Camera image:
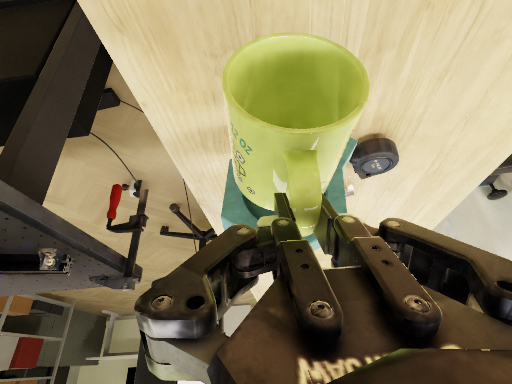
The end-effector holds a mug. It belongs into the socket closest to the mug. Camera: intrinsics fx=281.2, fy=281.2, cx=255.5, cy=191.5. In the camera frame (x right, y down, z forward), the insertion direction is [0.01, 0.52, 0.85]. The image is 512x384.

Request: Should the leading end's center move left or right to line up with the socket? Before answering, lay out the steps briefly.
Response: Leading end at [281, 168], socket at [284, 189]
Gap along the axis ≈ 47.8 mm
Pushed straight in, it lands at [278, 196]
Its miss has a component of 5.5 px left
Scale that way ≈ 0.98 px/mm
Offset = 5.5 / 0.98 = 5.6 mm
Answer: Right
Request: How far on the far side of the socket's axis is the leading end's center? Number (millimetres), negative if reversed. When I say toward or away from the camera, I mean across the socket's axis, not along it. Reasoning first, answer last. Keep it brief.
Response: Leading end at [281, 168], socket at [284, 189]
Gap along the axis ≈ 47.8 mm
Pushed straight in, it lands at [278, 196]
Its miss has a component of 7.9 px towards the camera
Scale that way ≈ 0.83 px/mm
Offset = 7.9 / 0.83 = 9.5 mm
Answer: -9.5
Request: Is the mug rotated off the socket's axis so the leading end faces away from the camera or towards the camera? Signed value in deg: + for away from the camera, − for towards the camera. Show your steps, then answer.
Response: Leading end at [281, 168]
50 mm back along its center line: [287, 129]
If it were straight, that would be at [286, 127]
The difference has a component of 1.9 px towards the camera
At about 1.01 px/mm, that's 1.9 / 1.01 = 1.9 mm
Its rear end leans asin(1.9 / 50) = 2° that way, so its leading end points away from the camera
Answer: 2
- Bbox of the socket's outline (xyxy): [242, 155, 327, 229]
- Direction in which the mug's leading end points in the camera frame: [-0.01, 0.49, 0.87]
